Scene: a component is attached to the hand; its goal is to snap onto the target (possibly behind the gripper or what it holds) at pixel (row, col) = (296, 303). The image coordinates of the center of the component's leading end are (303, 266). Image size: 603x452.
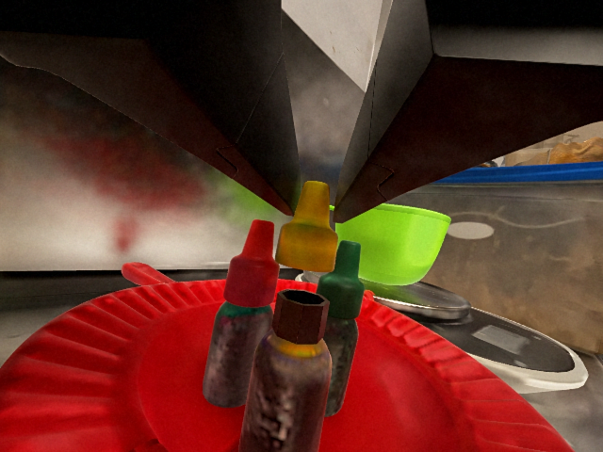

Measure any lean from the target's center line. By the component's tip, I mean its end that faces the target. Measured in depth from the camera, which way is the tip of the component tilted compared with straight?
Toward the camera

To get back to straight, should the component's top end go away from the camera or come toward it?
Toward

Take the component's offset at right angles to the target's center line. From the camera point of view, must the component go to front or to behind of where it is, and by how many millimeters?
To front, 10 mm

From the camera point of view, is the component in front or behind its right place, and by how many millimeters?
Behind, 10 mm

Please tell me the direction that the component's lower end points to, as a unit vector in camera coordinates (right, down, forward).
[-0.16, 0.99, -0.04]

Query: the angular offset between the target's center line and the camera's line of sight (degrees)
74°

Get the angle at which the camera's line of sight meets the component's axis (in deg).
83°

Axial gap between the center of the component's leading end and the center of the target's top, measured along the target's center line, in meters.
0.008 m

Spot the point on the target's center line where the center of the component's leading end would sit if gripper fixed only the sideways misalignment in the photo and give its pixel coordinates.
(307, 272)

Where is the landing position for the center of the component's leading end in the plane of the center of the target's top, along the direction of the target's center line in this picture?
(300, 288)

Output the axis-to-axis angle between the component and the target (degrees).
2°
